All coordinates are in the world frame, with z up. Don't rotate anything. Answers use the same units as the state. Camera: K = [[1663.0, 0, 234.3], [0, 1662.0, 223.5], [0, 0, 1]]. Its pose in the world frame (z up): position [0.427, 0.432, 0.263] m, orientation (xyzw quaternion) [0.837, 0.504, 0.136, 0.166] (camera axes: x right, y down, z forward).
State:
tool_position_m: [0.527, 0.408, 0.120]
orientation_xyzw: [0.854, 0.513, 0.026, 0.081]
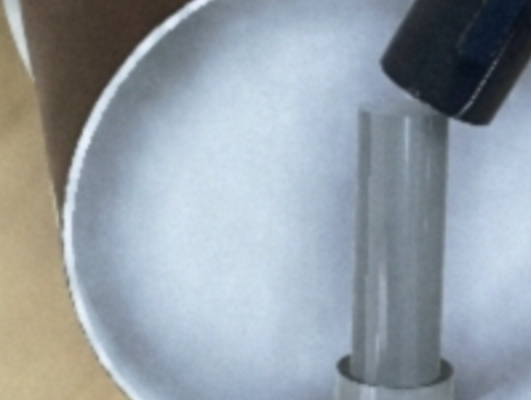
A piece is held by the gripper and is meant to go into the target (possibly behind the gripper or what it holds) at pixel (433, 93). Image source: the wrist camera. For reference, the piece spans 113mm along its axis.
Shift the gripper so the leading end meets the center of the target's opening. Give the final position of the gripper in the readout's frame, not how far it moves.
[0.527, 0.411, 0.120]
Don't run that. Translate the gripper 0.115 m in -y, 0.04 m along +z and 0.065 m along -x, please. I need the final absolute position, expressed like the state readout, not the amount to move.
[0.462, 0.293, 0.160]
